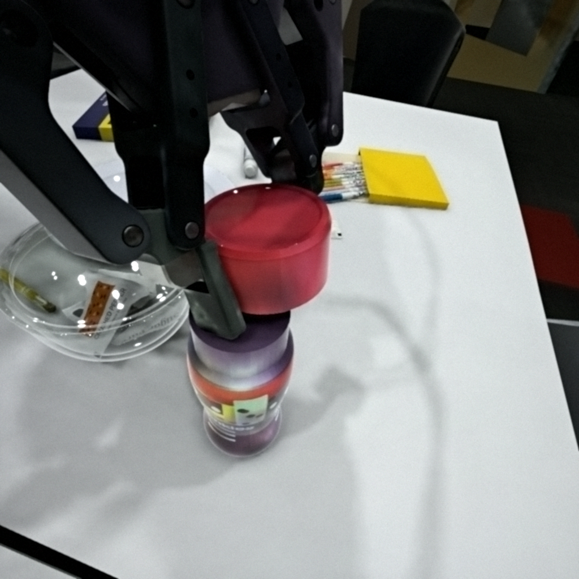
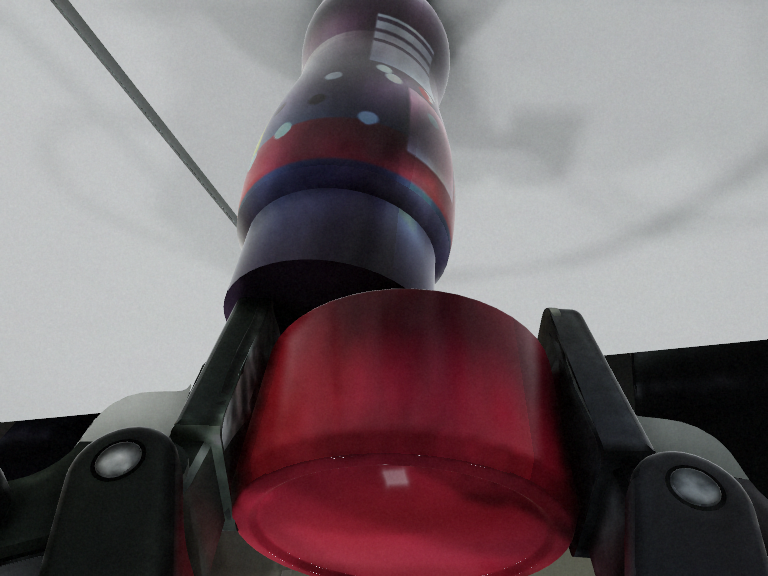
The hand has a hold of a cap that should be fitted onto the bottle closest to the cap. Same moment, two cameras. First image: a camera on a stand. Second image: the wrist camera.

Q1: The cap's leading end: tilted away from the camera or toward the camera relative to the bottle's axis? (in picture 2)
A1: away
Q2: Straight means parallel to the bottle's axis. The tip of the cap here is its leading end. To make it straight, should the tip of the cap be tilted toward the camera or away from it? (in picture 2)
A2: The tip should be tilted 8° toward the camera.
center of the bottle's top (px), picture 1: (240, 309)
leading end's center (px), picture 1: (267, 270)
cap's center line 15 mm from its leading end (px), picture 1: (264, 239)
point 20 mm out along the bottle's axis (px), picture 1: (239, 275)
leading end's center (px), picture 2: (406, 386)
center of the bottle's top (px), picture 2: (328, 328)
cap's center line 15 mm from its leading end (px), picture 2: (401, 461)
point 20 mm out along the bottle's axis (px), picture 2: (310, 422)
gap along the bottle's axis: 11.3 mm
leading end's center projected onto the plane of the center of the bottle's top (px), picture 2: (409, 335)
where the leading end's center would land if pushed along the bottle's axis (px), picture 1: (266, 289)
